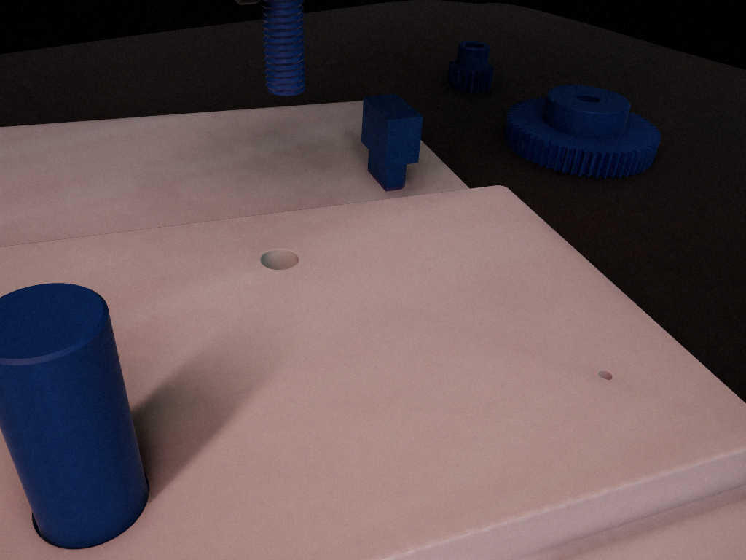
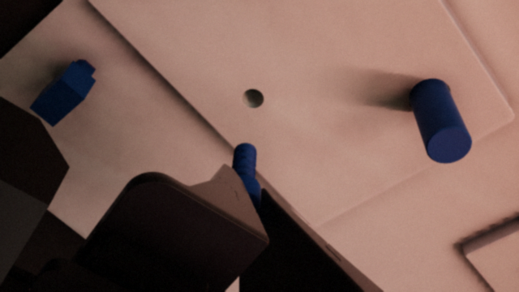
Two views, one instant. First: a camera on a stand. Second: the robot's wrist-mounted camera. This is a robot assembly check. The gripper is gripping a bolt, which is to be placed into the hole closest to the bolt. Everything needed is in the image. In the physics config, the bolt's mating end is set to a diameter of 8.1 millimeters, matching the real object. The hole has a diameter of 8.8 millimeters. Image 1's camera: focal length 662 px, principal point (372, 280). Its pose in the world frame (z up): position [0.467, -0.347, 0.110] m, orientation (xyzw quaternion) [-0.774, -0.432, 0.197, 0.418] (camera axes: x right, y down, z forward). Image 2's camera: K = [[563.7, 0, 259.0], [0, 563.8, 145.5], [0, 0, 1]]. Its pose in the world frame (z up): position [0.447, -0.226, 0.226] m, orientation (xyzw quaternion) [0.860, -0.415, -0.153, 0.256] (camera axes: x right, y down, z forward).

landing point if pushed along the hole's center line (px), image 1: (289, 261)
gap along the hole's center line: 42.4 mm
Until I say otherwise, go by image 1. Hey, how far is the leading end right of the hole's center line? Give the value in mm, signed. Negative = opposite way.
+2.3
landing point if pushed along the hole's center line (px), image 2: (252, 93)
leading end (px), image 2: (245, 152)
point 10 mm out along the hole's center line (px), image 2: (251, 111)
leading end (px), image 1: (285, 88)
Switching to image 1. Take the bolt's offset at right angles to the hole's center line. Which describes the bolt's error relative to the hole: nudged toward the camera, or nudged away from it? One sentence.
It's nudged toward the camera.
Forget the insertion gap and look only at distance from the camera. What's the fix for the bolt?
Move it away from the camera.
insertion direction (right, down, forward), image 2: [0.05, -0.57, 0.82]
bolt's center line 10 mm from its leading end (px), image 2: (243, 169)
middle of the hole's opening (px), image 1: (279, 258)
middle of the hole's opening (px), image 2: (252, 98)
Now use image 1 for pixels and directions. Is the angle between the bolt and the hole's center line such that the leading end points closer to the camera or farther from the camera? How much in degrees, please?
0°
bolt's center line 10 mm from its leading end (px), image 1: (283, 38)
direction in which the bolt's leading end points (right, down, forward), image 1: [-0.04, 0.81, 0.58]
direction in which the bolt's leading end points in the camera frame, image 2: [0.04, -0.58, 0.81]
